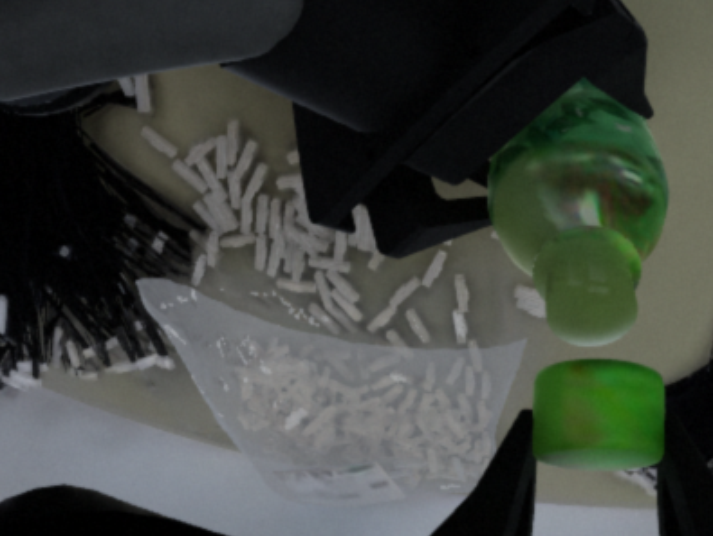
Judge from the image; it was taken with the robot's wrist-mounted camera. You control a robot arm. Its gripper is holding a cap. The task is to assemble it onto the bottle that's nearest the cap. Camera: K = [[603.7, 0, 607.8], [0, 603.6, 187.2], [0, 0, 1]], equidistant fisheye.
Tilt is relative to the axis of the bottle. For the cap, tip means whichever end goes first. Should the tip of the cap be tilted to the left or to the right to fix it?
The tip should be tilted to the left.
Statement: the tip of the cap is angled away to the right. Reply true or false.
true
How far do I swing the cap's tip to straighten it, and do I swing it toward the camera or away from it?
23°, away from the camera
